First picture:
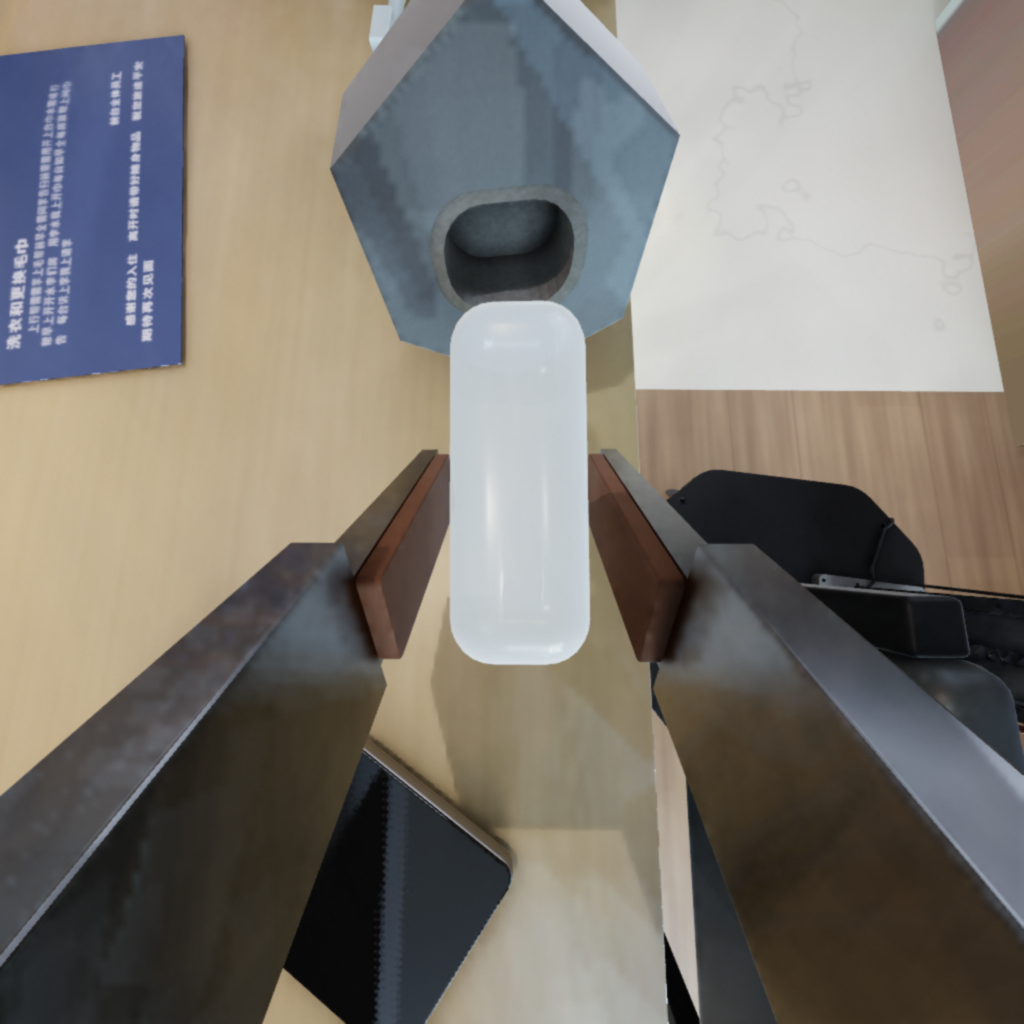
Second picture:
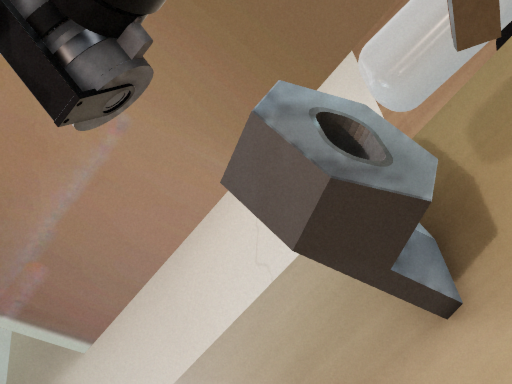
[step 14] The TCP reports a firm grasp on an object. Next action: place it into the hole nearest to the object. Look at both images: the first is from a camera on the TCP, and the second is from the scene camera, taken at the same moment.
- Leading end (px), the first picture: (517, 314)
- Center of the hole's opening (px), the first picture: (509, 261)
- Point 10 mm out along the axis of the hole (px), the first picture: (513, 285)
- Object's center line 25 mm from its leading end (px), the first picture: (518, 409)
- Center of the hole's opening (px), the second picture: (350, 135)
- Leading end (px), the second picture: (373, 92)
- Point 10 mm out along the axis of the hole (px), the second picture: (361, 115)
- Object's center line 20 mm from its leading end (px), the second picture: (410, 57)
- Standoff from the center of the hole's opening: 20.8 mm
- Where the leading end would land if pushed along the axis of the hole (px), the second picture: (350, 135)
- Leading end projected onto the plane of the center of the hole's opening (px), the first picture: (509, 261)
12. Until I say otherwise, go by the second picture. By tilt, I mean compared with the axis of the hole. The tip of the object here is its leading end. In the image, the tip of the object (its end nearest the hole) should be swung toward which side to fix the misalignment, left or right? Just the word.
right
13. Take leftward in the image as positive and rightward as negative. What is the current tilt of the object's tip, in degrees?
19°
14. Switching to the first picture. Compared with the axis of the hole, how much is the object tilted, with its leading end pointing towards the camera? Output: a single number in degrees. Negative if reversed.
18
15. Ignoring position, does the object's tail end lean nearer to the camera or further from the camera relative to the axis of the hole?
Further
